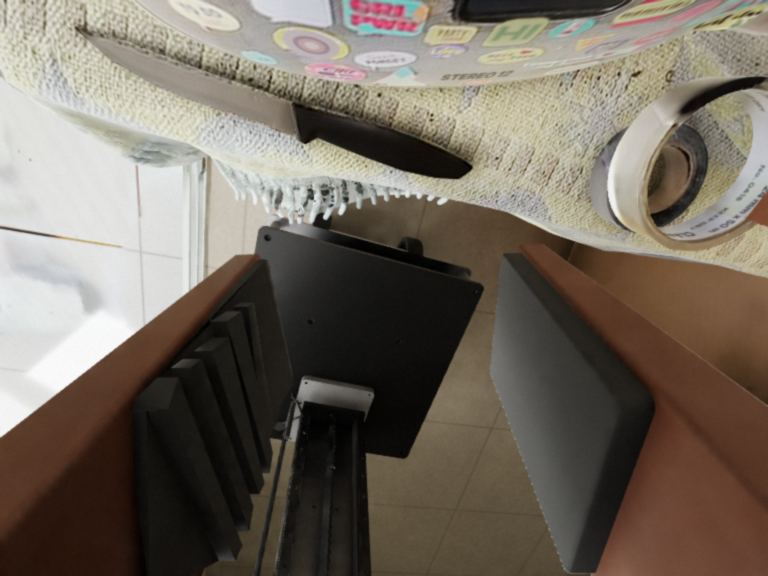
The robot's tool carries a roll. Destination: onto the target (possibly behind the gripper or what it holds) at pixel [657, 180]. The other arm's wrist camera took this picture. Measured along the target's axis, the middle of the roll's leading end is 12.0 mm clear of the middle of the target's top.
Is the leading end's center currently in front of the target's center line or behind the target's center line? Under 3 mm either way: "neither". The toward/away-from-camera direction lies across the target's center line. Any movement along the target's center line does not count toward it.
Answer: neither
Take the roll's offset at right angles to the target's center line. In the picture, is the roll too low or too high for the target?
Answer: It's too high in the picture.
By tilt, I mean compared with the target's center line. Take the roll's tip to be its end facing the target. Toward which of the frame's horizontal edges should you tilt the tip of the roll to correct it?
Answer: Toward the bottom edge
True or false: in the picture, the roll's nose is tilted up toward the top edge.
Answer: True
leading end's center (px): (683, 162)
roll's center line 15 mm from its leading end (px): (704, 167)
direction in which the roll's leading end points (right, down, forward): [-0.08, -0.47, 0.88]
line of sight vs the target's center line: 41°
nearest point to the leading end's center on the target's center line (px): (671, 183)
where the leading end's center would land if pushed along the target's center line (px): (668, 160)
